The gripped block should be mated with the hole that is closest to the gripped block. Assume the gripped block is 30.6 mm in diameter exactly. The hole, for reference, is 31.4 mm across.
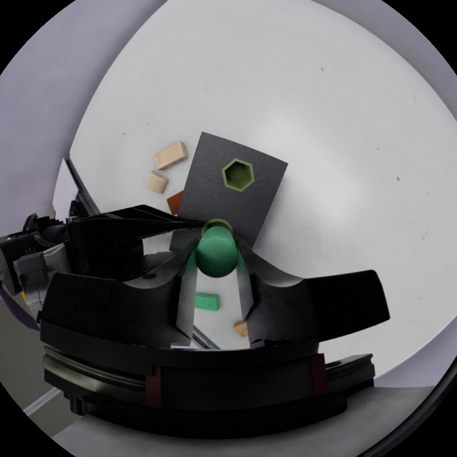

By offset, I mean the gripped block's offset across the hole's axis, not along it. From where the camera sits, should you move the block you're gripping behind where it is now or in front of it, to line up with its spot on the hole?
Behind
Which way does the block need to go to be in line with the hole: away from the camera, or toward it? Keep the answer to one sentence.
It needs to go away from the camera.
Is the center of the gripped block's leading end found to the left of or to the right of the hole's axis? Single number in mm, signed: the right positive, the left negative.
0.4
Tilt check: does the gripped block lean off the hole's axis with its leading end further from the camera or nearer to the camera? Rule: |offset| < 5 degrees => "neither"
Further
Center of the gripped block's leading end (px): (217, 241)
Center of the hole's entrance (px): (217, 233)
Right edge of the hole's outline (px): (230, 233)
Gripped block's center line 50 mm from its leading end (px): (216, 253)
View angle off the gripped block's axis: 10 degrees
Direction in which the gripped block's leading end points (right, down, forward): [-0.05, -0.11, 0.99]
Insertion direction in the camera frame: [-0.05, -0.41, 0.91]
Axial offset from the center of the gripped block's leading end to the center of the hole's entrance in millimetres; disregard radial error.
Unclear from this far: roughly 24 to 47 mm. A closer look would help.
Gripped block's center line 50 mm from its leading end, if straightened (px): (217, 271)
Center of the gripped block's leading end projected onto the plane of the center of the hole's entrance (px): (217, 227)
